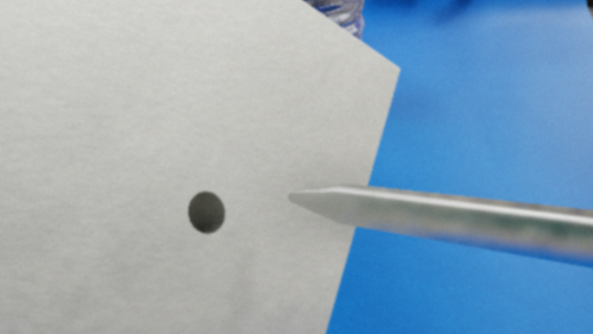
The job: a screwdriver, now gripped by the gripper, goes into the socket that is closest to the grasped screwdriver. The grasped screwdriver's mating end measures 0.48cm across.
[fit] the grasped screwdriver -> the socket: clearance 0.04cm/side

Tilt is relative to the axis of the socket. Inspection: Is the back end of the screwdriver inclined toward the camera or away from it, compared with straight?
The back end is inclined 3° away from the camera.
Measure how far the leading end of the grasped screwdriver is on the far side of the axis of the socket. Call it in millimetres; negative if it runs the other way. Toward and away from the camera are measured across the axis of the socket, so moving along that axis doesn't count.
+9
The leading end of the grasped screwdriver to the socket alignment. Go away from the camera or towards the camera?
Towards
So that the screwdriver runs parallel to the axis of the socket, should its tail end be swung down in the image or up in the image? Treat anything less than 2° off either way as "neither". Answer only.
Up
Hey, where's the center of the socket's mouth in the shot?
[206, 212]
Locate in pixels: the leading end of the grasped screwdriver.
[292, 196]
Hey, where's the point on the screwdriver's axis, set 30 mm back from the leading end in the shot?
[514, 227]
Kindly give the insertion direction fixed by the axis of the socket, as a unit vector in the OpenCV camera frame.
[-0.45, 0.04, 0.89]
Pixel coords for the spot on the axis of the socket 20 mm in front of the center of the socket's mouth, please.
[303, 196]
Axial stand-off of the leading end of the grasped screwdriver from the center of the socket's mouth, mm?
7 mm
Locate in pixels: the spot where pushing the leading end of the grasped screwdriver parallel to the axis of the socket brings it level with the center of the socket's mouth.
[261, 201]
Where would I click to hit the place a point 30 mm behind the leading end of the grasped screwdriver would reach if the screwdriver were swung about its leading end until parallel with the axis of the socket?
[502, 160]
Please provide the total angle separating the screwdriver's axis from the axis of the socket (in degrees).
12°
